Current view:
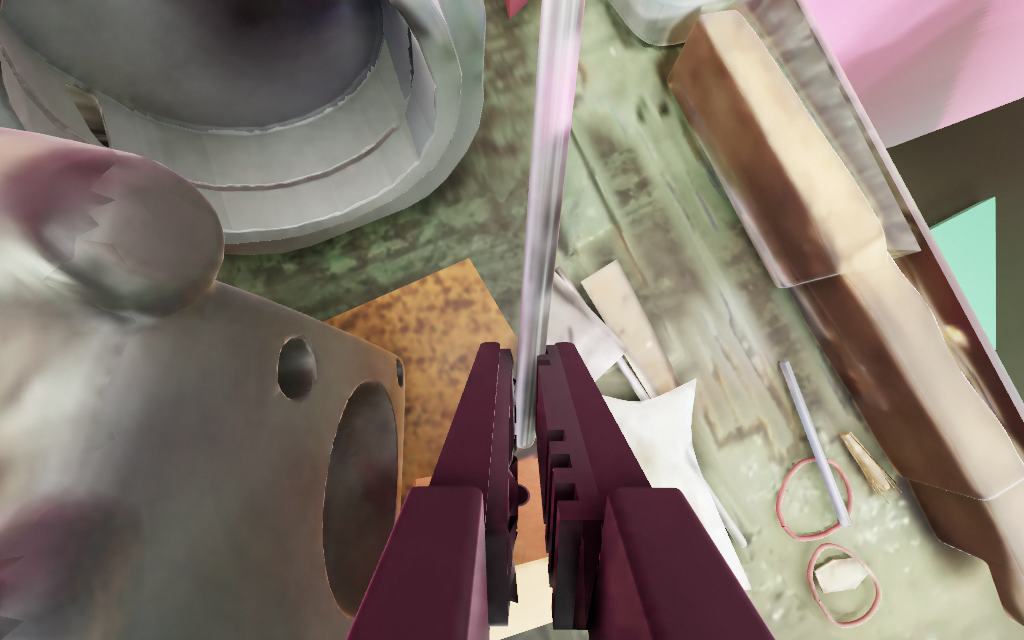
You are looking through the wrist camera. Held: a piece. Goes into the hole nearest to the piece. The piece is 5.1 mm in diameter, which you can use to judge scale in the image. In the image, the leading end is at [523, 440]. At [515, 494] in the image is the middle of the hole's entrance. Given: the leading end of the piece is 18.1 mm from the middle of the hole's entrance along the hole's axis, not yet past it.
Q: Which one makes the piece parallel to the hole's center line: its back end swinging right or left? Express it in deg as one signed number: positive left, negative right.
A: 0

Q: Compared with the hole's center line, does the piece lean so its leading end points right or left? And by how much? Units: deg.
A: 0°

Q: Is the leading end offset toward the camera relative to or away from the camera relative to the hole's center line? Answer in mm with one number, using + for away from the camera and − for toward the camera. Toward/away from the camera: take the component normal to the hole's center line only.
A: -3.3

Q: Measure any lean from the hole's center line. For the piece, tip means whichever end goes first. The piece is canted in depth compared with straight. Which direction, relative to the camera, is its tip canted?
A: Away from the camera
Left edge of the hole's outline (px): [503, 492]
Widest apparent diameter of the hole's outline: 25 px
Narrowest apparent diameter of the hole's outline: 20 px
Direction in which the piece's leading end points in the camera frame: [-0.05, 0.89, 0.46]
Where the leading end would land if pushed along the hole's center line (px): [516, 506]
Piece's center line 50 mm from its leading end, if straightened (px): [548, 188]
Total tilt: 9°
